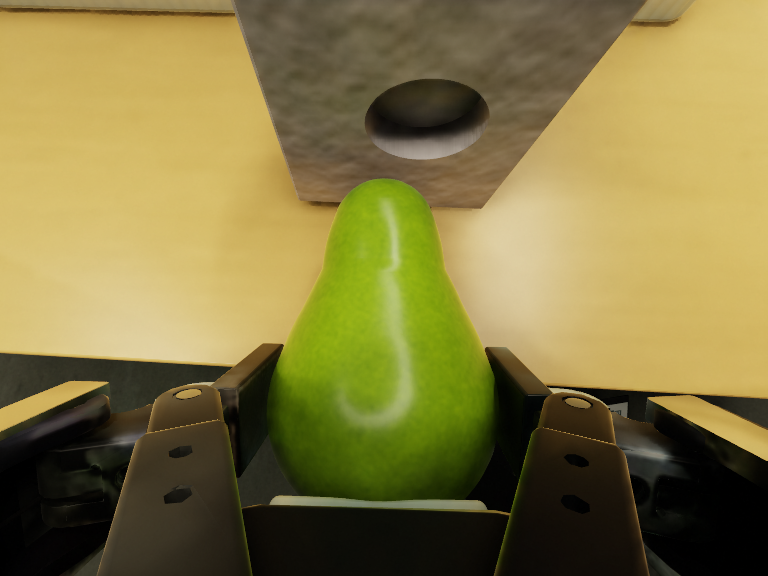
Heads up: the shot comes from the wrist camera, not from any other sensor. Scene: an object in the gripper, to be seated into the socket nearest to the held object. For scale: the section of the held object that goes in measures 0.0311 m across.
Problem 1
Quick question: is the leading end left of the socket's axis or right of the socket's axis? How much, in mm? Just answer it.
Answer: left, 12 mm

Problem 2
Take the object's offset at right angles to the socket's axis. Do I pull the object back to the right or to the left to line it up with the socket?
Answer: right

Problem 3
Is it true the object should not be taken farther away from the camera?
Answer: Yes

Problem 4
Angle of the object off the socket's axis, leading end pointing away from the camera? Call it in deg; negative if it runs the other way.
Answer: -10

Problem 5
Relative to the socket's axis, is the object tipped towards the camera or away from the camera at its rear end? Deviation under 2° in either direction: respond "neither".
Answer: away

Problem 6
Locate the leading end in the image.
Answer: (384, 182)

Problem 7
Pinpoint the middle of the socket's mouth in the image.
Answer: (425, 125)

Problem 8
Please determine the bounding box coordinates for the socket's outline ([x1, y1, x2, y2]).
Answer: [364, 79, 489, 159]

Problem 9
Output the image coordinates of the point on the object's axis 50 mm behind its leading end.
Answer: (383, 344)

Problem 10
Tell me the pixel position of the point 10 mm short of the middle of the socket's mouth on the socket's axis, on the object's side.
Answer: (426, 156)

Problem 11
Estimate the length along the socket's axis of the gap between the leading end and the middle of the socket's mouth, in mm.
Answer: 13 mm

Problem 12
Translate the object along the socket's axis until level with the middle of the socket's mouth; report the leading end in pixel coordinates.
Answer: (385, 145)
